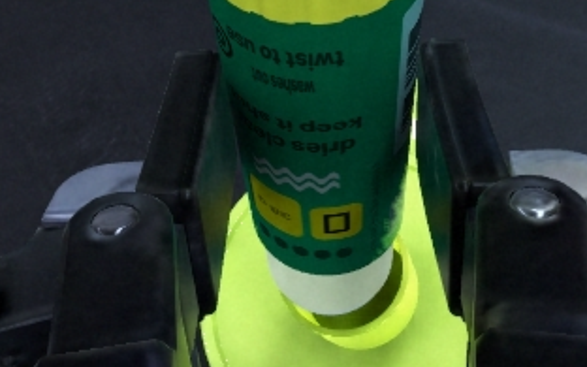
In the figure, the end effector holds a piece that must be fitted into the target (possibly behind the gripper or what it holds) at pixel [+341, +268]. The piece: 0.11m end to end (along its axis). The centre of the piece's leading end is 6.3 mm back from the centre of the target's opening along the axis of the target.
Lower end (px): [330, 263]
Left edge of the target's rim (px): [282, 270]
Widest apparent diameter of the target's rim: 122 px
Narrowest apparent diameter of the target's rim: 117 px
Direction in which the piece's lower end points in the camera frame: [0.05, 0.58, 0.81]
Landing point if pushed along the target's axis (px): [335, 269]
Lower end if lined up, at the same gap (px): [337, 262]
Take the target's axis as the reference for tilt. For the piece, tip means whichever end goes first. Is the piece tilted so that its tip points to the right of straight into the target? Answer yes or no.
no
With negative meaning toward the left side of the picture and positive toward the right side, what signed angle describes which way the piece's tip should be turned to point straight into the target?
+9°
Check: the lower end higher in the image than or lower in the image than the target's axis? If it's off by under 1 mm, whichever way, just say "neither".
neither
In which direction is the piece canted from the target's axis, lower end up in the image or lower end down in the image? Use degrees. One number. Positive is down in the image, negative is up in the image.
15
